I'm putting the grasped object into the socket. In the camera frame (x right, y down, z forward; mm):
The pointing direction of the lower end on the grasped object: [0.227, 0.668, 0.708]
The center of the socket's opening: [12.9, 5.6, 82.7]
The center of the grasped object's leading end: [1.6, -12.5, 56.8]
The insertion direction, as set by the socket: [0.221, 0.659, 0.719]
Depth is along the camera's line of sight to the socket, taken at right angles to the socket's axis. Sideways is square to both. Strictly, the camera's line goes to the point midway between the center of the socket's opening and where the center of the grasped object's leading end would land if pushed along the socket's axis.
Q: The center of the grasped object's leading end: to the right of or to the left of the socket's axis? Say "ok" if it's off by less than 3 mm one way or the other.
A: left
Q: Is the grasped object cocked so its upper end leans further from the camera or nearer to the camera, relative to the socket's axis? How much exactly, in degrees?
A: further, 1 deg
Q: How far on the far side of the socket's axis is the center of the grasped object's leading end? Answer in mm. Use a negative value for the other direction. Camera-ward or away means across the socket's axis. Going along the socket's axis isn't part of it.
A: -3.8
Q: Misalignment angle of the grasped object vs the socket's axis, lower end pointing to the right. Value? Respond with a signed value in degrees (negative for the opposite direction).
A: 0
